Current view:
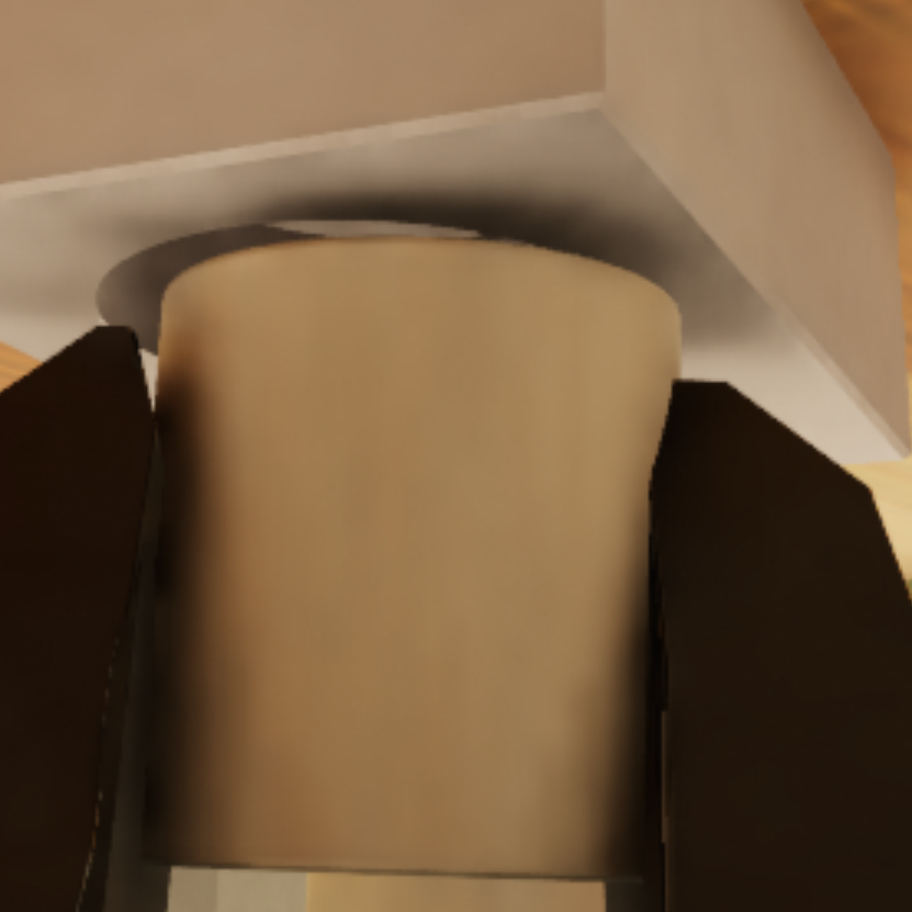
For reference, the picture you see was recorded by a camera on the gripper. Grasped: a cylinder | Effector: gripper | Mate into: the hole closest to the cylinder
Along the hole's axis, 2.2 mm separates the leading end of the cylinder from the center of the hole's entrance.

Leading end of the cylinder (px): (421, 307)
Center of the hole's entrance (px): (370, 320)
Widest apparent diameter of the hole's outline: 546 px
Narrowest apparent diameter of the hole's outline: 176 px
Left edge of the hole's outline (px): (97, 308)
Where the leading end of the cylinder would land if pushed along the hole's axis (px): (423, 269)
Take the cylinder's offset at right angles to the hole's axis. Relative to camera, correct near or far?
Far
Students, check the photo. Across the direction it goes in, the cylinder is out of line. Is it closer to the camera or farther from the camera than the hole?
Closer
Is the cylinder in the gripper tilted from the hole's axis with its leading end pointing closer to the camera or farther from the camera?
Closer
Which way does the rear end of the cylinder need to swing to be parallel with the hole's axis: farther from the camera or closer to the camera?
Closer
